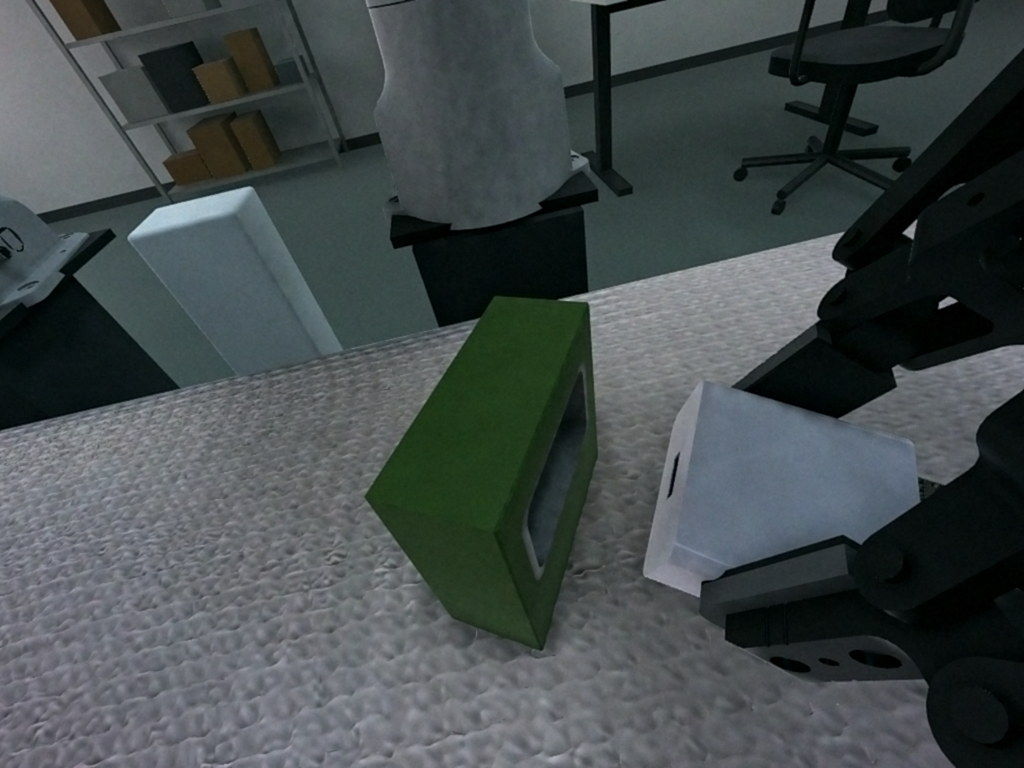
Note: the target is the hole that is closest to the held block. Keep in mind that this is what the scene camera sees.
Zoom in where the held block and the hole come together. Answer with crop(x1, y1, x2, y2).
crop(380, 148, 1000, 768)
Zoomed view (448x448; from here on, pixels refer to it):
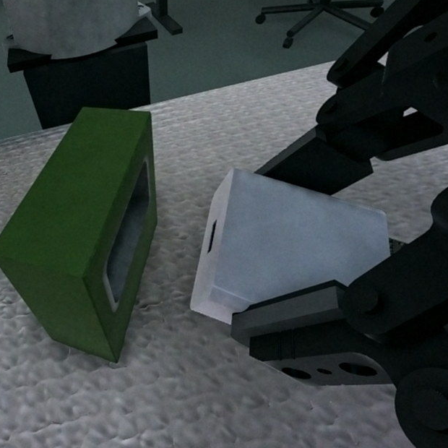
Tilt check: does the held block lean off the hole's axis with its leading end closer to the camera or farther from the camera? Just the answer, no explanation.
closer
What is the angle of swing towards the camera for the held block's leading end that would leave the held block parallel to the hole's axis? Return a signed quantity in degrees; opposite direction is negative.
-12
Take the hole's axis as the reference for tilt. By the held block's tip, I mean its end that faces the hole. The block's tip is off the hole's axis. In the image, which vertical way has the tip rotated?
Up
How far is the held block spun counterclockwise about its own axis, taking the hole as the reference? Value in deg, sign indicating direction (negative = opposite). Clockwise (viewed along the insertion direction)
10
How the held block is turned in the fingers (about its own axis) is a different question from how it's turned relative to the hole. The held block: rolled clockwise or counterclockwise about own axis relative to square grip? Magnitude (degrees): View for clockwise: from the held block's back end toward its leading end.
10° counterclockwise
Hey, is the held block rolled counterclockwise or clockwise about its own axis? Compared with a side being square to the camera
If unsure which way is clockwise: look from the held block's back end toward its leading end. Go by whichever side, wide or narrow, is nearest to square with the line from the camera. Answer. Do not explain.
clockwise
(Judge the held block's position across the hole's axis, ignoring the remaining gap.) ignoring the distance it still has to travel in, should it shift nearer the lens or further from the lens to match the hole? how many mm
further from the lens, 3 mm
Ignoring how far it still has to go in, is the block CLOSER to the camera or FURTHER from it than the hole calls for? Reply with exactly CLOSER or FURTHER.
CLOSER
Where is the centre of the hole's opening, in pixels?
(131, 228)
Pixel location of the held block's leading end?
(212, 236)
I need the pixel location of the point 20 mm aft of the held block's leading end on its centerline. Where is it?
(269, 255)
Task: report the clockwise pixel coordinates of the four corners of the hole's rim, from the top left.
(145, 156), (149, 202), (116, 307), (104, 267)
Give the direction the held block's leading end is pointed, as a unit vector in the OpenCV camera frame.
[-0.94, -0.30, 0.19]
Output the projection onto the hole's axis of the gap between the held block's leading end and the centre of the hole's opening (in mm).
30
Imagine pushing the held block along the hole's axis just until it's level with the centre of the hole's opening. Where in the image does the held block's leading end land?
(131, 220)
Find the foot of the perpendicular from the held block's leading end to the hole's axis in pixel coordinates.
(210, 244)
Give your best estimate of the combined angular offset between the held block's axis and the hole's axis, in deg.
14
